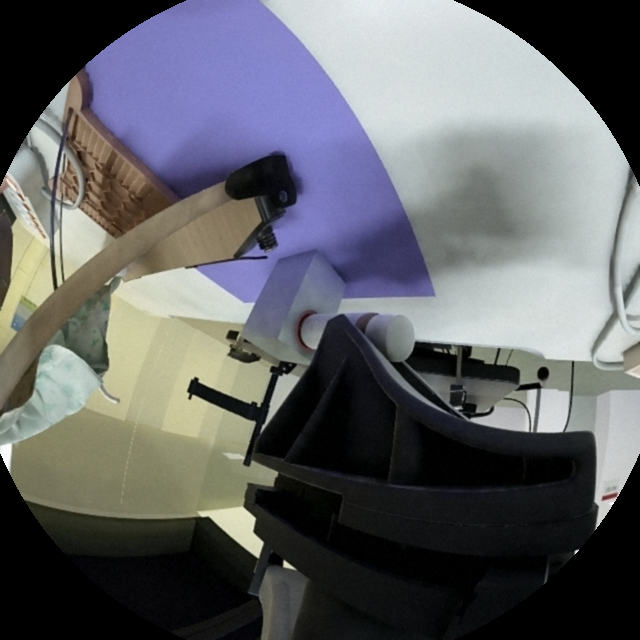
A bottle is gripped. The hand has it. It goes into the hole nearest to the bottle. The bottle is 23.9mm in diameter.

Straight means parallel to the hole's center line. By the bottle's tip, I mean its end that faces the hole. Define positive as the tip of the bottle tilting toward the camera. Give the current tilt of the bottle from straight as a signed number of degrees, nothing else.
-19
